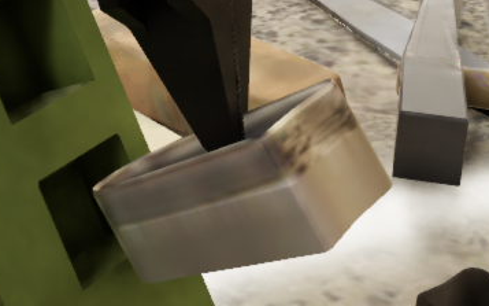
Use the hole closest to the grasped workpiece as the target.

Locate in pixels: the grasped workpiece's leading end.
x=127, y=221
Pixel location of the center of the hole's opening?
x=101, y=208
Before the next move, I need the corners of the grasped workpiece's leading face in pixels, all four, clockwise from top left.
x=87, y=189, x=118, y=168, x=165, y=252, x=135, y=276
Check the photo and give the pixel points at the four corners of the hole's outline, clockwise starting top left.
x=36, y=182, x=117, y=132, x=159, y=232, x=83, y=291
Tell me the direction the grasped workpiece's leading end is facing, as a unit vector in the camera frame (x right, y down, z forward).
[-0.58, 0.34, 0.74]
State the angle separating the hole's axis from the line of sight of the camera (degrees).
39 degrees
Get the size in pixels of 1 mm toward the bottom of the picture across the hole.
5.0
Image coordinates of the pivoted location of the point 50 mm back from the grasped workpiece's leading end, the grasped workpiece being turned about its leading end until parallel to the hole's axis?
x=328, y=208
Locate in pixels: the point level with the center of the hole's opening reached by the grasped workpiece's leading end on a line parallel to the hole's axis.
x=118, y=222
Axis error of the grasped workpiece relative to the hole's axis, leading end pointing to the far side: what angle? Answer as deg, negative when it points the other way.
3
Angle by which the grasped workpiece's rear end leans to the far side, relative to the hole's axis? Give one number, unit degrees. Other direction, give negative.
-3
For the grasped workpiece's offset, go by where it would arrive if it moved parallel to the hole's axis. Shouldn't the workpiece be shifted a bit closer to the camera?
Yes
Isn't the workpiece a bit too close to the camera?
No
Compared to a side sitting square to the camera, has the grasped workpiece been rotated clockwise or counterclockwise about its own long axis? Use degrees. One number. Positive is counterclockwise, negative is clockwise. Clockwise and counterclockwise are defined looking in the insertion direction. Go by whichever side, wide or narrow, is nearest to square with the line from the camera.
15
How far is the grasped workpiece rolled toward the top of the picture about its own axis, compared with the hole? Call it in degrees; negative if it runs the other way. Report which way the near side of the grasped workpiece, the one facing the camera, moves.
-1
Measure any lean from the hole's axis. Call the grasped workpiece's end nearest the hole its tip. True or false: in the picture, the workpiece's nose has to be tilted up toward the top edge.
True
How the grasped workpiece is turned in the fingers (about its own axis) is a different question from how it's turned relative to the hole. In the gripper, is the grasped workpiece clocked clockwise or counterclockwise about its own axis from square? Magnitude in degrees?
clockwise, 1 degree
